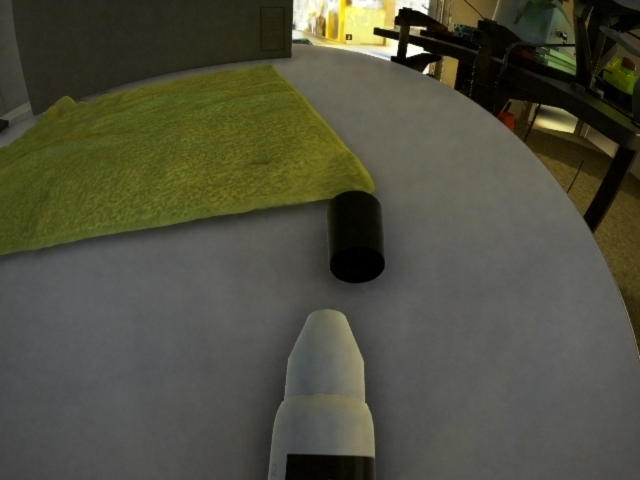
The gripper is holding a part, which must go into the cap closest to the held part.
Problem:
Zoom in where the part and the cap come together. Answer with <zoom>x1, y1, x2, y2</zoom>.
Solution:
<zoom>170, 90, 560, 480</zoom>
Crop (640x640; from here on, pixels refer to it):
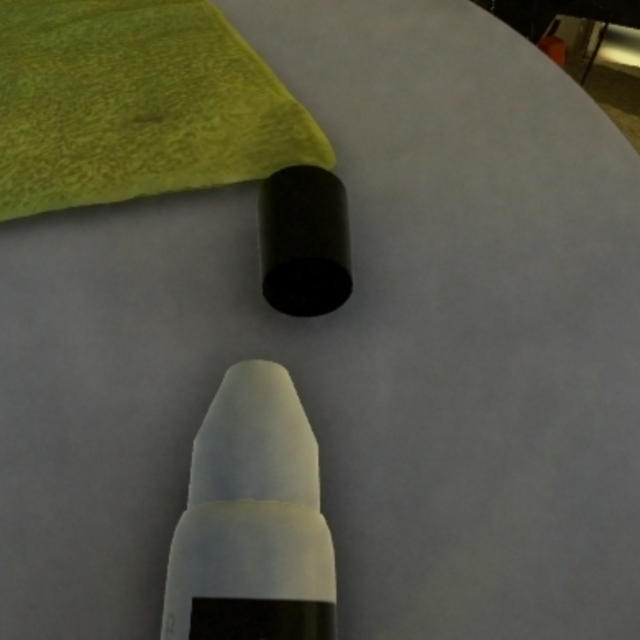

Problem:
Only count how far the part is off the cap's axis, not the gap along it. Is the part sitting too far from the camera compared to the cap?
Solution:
No

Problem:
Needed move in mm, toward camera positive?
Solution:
-6 mm
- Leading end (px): (257, 376)
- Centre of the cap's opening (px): (307, 287)
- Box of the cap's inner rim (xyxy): [262, 255, 352, 316]
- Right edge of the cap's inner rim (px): (352, 286)
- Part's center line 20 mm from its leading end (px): (253, 530)
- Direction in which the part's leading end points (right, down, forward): [0.04, -0.68, 0.73]
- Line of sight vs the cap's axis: 48 deg
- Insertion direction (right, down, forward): [0.05, -0.68, 0.73]

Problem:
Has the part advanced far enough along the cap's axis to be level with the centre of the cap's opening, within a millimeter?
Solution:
No
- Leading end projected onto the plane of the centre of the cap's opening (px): (261, 263)
